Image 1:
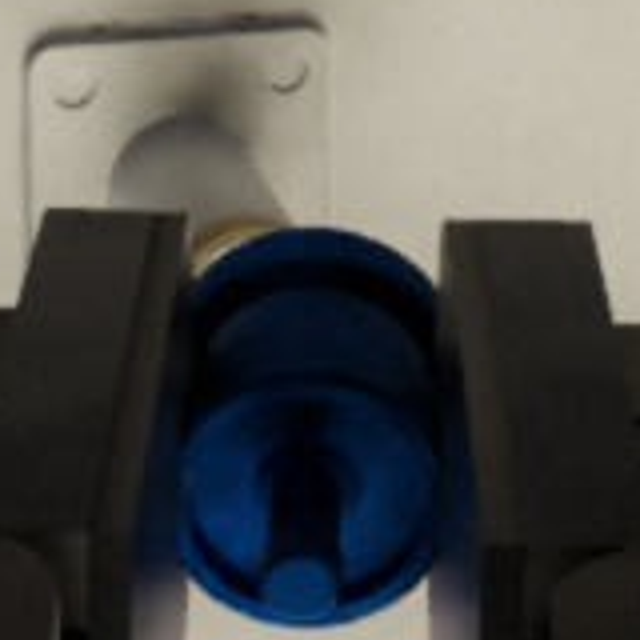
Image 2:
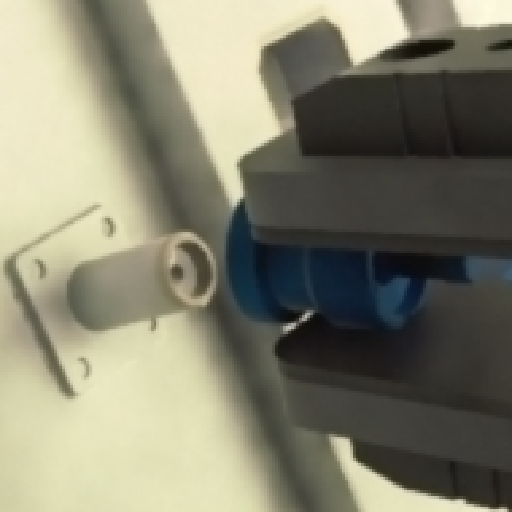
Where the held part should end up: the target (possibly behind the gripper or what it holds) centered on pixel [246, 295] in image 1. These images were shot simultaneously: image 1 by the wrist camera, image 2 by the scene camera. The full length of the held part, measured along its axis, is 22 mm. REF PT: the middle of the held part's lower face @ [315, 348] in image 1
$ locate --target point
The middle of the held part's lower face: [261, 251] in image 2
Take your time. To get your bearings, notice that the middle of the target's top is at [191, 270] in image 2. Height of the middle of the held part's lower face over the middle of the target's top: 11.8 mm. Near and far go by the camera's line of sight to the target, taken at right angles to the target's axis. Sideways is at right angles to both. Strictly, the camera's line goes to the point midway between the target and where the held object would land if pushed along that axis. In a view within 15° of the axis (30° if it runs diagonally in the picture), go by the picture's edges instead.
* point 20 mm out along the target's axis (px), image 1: [342, 469]
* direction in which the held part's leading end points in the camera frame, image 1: [0.06, -0.42, 0.91]
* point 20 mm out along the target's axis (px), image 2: [343, 232]
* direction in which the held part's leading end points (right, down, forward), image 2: [-0.80, -0.05, 0.60]
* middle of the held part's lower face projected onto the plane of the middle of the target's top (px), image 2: [176, 272]
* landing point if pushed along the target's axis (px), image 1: [260, 252]
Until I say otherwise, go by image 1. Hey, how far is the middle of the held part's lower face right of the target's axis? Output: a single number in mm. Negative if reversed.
1.7
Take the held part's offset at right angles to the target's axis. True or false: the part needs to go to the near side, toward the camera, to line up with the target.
False
